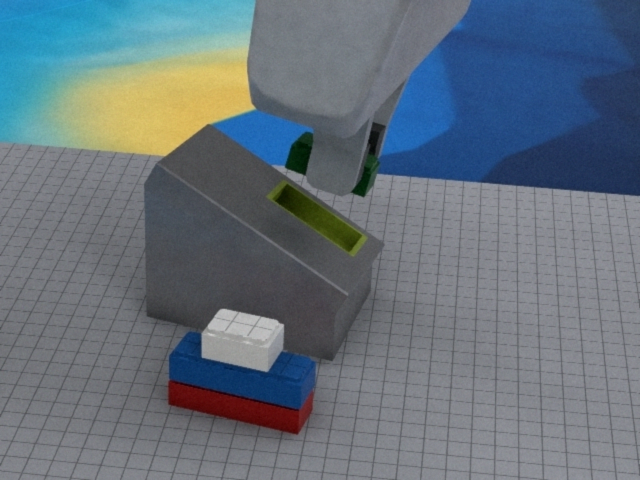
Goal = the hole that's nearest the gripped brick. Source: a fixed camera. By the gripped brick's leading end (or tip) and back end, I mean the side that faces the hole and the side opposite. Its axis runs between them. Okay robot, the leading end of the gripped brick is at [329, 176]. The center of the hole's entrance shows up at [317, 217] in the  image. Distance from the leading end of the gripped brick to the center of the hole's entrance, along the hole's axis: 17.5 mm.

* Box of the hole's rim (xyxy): [271, 183, 362, 252]
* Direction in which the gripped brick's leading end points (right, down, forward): [-0.27, 0.87, 0.40]
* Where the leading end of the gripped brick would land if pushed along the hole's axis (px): [306, 212]
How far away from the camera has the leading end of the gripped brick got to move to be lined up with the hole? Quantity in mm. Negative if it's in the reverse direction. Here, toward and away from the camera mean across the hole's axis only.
+1.4
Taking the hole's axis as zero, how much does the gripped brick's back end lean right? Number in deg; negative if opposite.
-14.5
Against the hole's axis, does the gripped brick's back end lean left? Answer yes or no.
Yes
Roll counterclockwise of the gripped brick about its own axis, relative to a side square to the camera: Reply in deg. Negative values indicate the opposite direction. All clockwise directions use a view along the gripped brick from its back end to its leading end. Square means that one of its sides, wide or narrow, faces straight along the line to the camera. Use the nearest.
-8.9
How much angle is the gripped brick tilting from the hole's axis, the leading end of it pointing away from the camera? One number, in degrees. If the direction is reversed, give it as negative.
-1.6
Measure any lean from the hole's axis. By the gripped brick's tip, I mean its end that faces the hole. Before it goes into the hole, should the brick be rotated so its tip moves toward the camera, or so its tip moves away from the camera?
It should be rotated so its tip moves away from the camera.
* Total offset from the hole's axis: 4.9 mm
